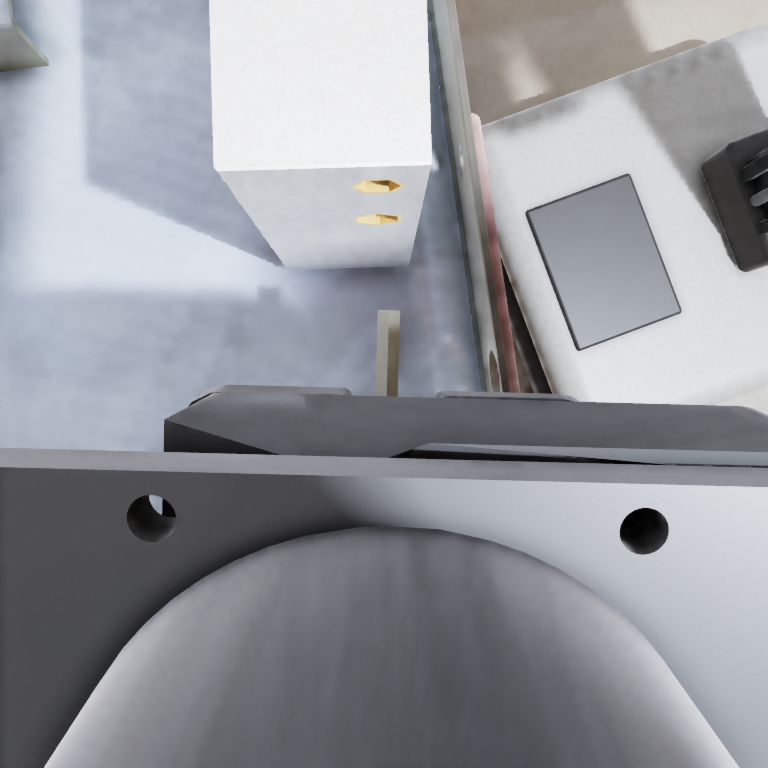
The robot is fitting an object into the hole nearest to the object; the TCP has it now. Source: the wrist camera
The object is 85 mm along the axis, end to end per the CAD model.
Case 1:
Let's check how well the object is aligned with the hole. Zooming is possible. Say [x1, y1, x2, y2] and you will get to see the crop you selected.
[230, 170, 540, 480]
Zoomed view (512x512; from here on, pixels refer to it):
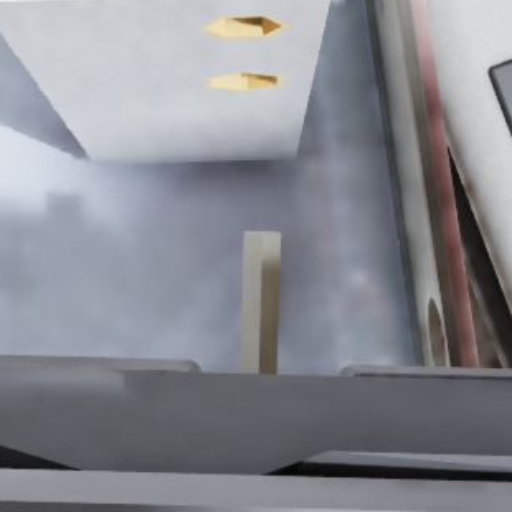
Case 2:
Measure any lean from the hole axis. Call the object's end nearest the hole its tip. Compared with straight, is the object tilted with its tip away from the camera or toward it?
It's tilted with its tip toward the camera.
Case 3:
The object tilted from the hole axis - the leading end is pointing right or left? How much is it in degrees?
4 degrees right
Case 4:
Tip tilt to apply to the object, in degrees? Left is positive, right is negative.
+4°
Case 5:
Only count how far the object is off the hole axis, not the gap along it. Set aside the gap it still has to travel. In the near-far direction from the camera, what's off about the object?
It's too near the camera.
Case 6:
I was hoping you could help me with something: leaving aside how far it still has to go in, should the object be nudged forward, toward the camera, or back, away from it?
back
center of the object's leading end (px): (262, 232)
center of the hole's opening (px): (244, 81)
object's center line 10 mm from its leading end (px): (259, 310)
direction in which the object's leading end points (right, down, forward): [0.04, -0.98, -0.19]
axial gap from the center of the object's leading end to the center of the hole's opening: 20 mm
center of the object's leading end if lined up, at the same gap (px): (249, 234)
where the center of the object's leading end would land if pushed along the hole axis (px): (257, 78)
